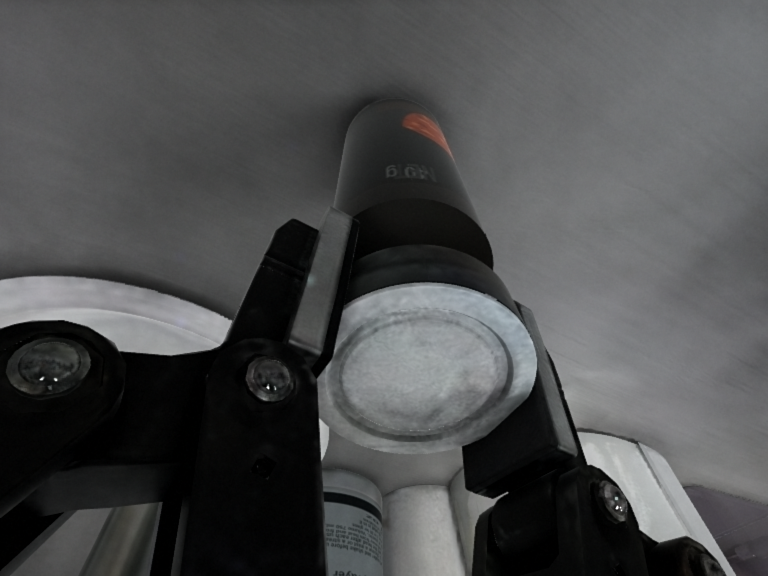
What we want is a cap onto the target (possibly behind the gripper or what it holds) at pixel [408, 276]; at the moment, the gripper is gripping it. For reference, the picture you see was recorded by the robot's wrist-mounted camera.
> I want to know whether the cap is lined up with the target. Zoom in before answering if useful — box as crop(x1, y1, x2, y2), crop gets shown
crop(180, 60, 580, 460)
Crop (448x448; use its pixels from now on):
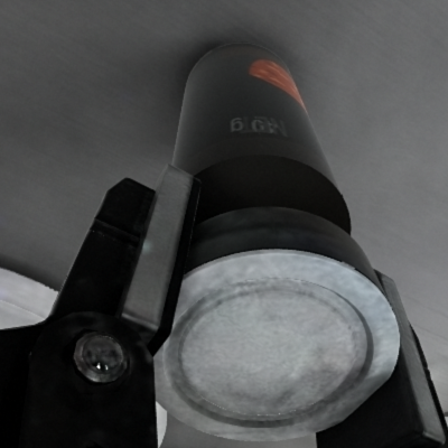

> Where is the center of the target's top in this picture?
(255, 242)

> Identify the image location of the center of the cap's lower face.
(261, 307)

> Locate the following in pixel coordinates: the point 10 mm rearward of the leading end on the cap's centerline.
(266, 348)

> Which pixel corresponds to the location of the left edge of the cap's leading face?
(149, 319)

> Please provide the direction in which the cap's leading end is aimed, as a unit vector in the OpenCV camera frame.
[-0.01, -0.55, 0.84]

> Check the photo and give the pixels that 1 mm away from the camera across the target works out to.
3.8

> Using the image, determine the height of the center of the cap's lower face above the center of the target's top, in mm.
20 mm

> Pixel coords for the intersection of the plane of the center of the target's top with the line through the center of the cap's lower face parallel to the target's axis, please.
(254, 242)

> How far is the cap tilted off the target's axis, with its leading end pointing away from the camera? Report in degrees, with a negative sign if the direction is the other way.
+4

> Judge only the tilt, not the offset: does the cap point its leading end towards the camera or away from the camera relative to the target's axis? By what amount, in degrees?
away, 4°
